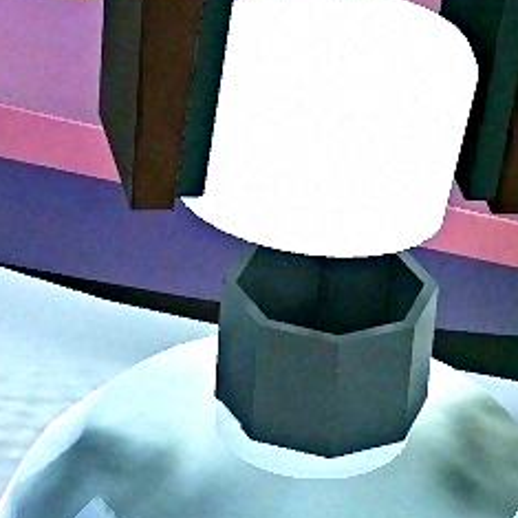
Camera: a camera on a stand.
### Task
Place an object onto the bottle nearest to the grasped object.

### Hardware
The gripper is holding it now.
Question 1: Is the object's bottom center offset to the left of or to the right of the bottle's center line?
Left
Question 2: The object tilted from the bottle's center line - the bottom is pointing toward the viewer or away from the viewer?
Toward
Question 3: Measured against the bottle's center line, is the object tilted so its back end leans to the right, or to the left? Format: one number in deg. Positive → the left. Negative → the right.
-3.7
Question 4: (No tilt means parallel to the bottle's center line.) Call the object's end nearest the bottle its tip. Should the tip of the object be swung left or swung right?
It should be swung right.
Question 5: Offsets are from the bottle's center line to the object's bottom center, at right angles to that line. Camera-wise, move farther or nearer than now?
Farther
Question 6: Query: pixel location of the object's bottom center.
x=310, y=195
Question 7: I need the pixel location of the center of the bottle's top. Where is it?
x=329, y=283
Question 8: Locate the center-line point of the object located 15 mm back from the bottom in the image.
x=330, y=63
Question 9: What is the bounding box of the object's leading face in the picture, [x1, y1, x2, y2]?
[175, 138, 444, 257]
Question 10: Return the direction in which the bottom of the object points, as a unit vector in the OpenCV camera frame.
[-0.14, 0.89, 0.44]
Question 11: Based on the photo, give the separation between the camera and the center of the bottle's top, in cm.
44.0 cm
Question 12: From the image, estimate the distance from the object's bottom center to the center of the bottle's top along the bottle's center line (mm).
18.8 mm
